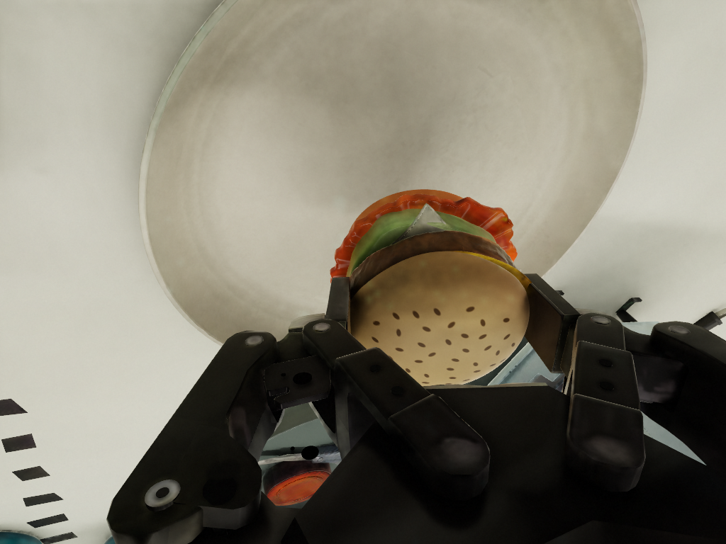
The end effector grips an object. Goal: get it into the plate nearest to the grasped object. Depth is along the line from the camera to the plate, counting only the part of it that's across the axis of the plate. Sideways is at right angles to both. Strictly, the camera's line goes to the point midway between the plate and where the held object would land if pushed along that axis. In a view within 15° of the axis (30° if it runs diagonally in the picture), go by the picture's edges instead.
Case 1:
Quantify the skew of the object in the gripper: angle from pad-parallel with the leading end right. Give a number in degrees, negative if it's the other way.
0

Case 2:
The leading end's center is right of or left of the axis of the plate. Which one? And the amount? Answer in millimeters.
left, 5.7 mm

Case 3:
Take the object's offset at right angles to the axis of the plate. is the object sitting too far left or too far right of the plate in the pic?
too far left

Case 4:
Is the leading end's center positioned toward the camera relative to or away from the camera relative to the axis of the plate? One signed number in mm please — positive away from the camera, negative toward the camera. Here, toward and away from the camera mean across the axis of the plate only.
-5.2

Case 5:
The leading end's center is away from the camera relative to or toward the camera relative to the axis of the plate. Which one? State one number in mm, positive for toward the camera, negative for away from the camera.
5.2

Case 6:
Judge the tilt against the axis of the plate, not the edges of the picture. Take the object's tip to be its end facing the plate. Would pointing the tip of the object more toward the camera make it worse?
No

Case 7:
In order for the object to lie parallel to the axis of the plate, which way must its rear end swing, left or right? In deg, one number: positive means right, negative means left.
13

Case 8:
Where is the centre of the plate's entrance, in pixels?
[417, 226]

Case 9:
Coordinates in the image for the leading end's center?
[419, 250]

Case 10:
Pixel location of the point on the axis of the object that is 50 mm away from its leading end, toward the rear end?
[435, 334]

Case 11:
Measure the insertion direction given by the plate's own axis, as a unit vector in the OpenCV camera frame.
[-0.31, -0.68, 0.66]

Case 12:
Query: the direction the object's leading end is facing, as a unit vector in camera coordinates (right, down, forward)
[-0.02, -0.67, 0.74]

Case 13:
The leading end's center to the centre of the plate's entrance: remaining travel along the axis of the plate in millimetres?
19.1 mm

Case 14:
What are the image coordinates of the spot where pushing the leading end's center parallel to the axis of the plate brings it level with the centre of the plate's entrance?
[403, 226]

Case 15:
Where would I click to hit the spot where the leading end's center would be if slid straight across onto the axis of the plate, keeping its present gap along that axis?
[433, 250]
